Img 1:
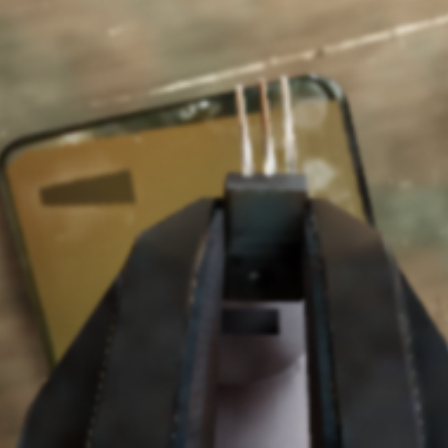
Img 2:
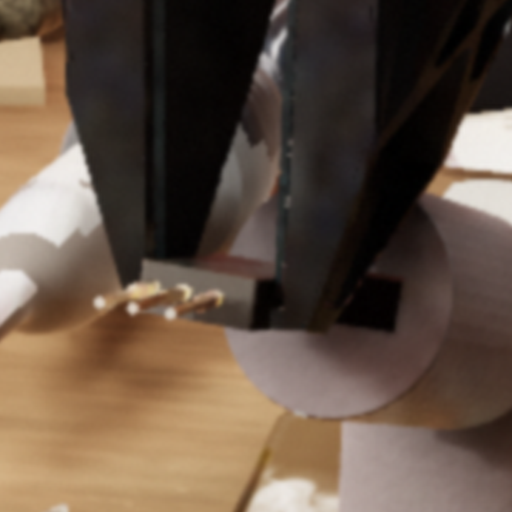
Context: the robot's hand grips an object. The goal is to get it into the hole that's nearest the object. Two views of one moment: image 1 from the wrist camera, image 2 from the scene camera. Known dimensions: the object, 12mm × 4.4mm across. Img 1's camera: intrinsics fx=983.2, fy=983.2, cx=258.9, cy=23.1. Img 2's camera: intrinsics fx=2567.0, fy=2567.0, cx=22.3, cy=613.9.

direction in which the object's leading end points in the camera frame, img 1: [-0.01, 0.94, 0.34]
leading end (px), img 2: (277, 288)
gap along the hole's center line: 5 mm
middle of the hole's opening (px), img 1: (233, 321)
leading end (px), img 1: (260, 291)
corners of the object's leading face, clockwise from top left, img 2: (222, 253), (341, 274), (334, 323), (215, 301)
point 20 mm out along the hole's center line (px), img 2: (253, 278)
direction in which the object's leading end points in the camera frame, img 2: [0.46, -0.15, 0.88]
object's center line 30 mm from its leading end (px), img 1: (261, 90)

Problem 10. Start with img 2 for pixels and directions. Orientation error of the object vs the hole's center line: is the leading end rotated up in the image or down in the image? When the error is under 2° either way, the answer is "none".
up
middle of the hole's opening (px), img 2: (334, 295)
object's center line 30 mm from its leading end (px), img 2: (139, 303)
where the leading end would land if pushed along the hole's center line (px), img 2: (297, 292)
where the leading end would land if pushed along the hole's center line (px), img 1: (259, 320)

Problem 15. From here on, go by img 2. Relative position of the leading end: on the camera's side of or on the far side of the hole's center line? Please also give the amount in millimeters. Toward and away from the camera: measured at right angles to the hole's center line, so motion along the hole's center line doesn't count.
far side, 4 mm

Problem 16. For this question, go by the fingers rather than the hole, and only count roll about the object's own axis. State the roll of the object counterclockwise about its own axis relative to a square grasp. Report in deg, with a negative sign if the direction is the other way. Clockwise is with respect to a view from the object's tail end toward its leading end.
-1

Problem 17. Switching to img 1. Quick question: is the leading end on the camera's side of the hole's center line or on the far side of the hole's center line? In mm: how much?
0 mm
